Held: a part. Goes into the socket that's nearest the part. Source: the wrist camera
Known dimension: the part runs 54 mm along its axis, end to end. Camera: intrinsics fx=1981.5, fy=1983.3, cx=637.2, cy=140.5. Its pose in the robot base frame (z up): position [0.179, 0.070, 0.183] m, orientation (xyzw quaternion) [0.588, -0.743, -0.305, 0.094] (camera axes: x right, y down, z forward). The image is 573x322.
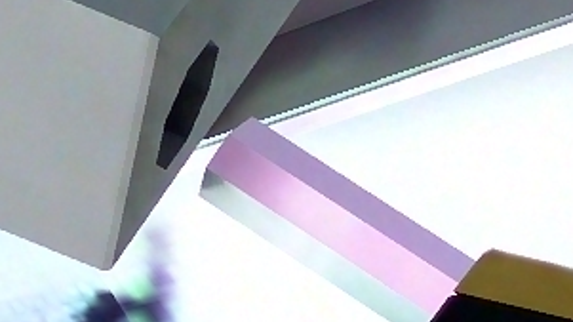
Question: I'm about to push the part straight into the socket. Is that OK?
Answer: Not yet. Swing the part's back end 10 degrees toward the top of the picture and 11 degrees further from the camera, pivoting on its leading end. Move the part 2.7 mm toward the top of the picture and 3.8 mm nearer to the camera. Then push it straight in.
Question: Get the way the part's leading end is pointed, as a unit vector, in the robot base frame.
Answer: [0.57, 0.78, -0.26]
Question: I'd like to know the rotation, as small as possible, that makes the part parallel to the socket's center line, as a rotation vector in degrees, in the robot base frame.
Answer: [12, -9, 1]
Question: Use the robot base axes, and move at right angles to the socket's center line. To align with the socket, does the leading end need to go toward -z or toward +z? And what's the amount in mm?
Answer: 1.1 mm +z
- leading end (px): (230, 159)
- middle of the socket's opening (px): (188, 105)
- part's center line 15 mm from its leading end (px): (386, 261)
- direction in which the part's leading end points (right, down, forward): [-0.84, -0.52, 0.18]
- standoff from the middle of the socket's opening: 4.0 mm
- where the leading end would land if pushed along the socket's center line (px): (183, 140)
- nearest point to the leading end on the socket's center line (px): (236, 124)
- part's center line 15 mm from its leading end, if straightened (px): (409, 231)
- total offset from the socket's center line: 4.6 mm
